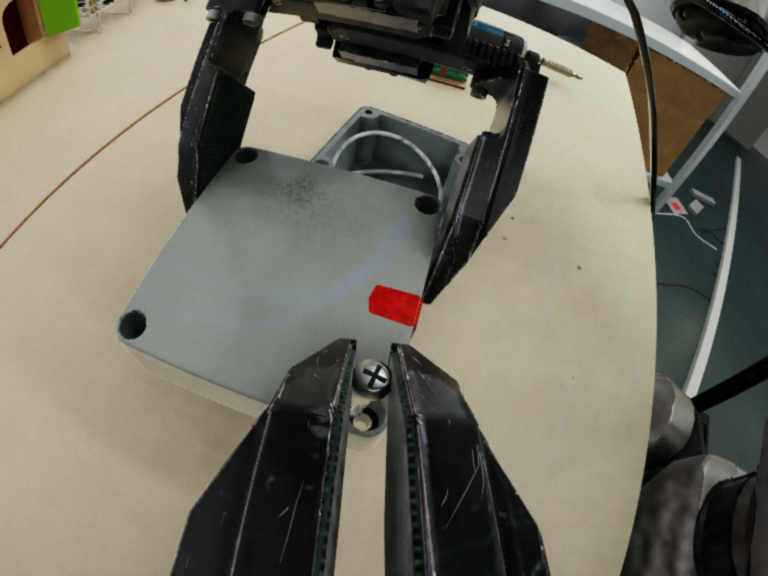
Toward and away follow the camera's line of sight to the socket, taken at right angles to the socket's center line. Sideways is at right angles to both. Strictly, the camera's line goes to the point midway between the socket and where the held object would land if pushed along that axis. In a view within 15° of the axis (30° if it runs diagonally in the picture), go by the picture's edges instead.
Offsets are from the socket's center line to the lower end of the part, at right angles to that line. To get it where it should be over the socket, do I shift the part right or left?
right
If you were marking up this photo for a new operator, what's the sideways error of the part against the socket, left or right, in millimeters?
Left, 3.4 mm
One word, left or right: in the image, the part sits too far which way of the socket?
left
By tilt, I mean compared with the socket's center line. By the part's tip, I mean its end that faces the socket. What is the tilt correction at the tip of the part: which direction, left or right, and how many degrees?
Right, 4.2°
